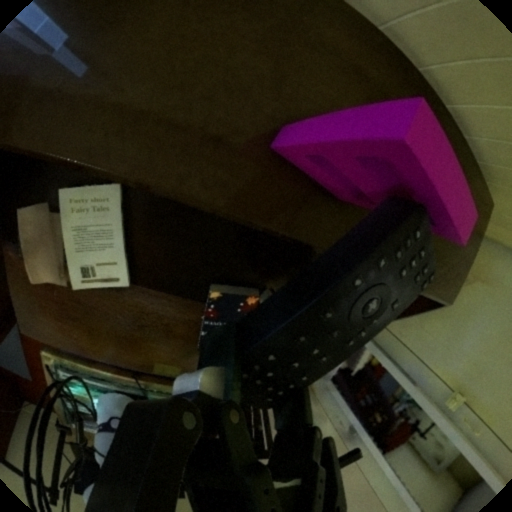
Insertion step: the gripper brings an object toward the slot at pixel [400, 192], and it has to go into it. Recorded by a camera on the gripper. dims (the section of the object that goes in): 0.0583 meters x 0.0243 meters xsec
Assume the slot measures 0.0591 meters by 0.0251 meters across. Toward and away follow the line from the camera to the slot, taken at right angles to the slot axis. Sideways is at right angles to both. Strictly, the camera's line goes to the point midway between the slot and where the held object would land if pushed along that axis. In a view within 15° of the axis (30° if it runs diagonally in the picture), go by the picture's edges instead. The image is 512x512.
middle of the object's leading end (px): (419, 235)
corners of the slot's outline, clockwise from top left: (351, 155), (389, 158), (437, 227), (406, 215)
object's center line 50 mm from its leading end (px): (357, 295)
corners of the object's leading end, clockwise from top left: (394, 191), (426, 202), (437, 274), (413, 258)
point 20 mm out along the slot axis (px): (382, 225)
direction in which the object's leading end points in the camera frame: [0.77, -0.63, -0.08]
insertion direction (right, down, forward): [0.51, -0.84, -0.20]
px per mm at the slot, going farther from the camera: 0.7
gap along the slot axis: 10.2 mm
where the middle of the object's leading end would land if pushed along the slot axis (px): (427, 220)
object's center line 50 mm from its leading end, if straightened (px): (373, 310)
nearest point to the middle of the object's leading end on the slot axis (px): (391, 209)

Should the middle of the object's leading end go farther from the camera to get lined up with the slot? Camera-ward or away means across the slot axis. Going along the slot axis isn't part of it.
no

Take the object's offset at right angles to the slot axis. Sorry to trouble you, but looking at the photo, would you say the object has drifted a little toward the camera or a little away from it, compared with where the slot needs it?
away

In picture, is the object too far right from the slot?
Yes

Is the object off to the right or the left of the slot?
It's off to the right.

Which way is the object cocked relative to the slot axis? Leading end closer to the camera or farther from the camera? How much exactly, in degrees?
farther, 15°

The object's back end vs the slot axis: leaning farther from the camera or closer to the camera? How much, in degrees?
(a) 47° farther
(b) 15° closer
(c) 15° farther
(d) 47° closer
b
